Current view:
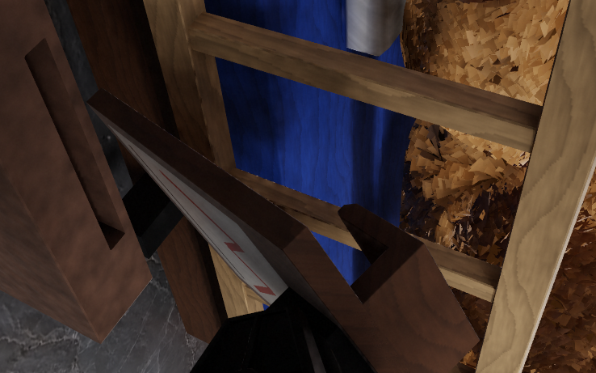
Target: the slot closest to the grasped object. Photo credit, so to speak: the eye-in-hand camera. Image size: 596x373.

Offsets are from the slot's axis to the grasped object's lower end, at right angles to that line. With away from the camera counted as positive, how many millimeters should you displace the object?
-7.2 mm
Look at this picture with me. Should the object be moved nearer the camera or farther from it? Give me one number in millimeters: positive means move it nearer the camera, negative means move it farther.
+7.2 mm
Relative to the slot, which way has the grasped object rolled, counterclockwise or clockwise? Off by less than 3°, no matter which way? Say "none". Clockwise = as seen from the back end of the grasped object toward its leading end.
counterclockwise
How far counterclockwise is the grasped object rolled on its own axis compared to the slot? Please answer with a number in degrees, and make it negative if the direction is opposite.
+11
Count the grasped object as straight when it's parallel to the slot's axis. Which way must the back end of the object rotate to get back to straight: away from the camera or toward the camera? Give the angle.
Away from the camera, 28°
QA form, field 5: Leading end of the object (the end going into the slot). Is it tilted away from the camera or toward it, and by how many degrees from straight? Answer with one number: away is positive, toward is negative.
28°
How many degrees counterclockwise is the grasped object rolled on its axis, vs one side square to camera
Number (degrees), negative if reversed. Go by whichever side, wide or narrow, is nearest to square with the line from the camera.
-9
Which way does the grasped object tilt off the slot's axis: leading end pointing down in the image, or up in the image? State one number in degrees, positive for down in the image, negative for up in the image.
-9
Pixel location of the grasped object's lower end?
(178, 193)
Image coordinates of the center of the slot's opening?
(82, 158)
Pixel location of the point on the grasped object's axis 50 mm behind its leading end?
(283, 278)
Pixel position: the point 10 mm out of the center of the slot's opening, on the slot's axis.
(111, 170)
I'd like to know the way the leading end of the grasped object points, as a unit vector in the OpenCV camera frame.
[-0.48, -0.41, 0.78]
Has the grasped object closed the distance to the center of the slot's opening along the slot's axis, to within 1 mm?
no
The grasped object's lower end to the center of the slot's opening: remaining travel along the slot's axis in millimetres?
26.5 mm
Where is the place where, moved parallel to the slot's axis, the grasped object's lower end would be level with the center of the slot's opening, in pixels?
(99, 161)
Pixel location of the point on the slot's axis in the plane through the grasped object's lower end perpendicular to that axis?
(163, 192)
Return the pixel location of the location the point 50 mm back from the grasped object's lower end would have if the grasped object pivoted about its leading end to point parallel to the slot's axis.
(355, 266)
